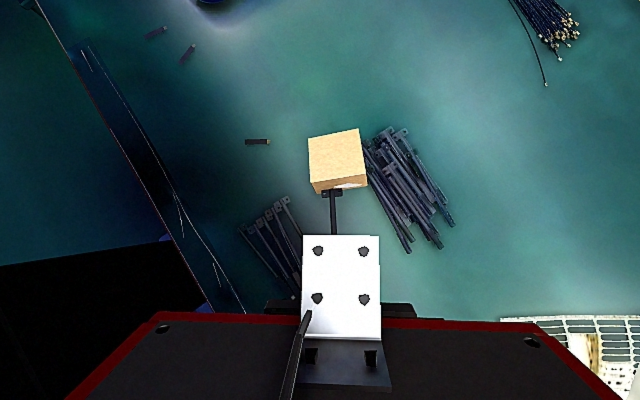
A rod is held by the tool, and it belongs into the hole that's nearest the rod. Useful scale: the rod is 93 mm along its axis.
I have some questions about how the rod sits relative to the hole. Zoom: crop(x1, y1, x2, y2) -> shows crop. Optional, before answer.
crop(290, 140, 390, 240)
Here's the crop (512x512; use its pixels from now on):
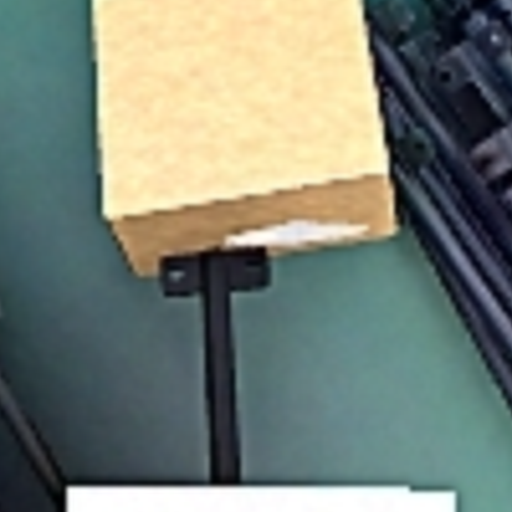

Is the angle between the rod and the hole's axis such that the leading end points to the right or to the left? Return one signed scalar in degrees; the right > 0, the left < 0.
2
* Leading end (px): [213, 251]
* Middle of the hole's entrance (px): [296, 233]
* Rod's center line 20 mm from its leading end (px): [219, 359]
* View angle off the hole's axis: 60 degrees
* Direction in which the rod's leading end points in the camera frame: [-0.02, -0.88, 0.48]
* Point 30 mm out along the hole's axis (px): [316, 398]
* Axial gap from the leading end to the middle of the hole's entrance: 1.2 mm
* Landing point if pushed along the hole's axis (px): [213, 245]
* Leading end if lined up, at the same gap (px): [296, 239]
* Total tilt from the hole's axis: 2 degrees
